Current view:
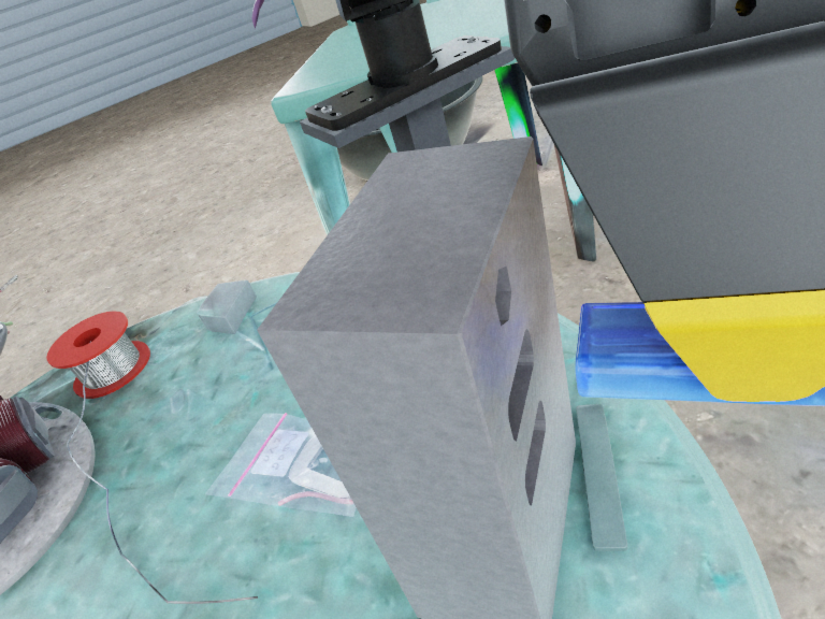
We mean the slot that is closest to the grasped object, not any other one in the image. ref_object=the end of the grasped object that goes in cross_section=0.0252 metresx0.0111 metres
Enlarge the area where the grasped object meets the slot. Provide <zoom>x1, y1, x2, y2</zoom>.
<zoom>370, 170, 690, 490</zoom>
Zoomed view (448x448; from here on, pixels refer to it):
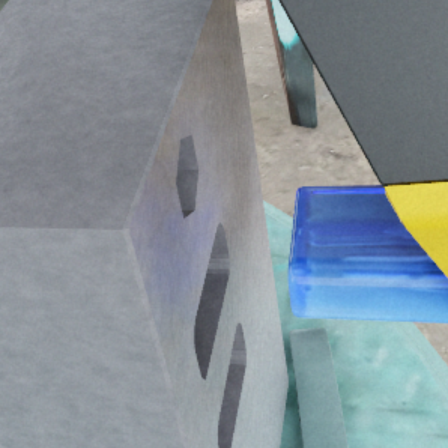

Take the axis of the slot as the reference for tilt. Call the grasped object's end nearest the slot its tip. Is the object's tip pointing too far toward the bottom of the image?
Yes

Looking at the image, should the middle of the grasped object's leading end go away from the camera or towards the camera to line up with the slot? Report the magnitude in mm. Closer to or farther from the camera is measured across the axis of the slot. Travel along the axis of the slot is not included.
towards, 3 mm

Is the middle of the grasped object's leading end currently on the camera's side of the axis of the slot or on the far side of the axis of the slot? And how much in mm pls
far side, 3 mm

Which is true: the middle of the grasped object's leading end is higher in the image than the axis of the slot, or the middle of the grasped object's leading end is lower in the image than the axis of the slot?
higher

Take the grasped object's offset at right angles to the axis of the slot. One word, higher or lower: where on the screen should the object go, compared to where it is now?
lower

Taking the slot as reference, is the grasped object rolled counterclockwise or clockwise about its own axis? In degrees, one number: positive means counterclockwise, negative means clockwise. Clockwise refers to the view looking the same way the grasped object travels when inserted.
-5.1

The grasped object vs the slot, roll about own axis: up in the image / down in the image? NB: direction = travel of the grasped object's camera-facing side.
up
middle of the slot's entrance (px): x=212, y=296
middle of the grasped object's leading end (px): x=293, y=248
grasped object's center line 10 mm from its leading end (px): x=357, y=248
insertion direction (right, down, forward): [-0.92, 0.00, 0.40]
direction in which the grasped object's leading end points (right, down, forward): [-0.92, 0.03, 0.40]
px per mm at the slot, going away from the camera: 1.3

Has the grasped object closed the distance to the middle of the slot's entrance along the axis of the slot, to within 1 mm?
no
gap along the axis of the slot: 13 mm
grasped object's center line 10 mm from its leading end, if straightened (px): x=357, y=250
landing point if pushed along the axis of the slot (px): x=218, y=246
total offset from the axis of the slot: 9 mm
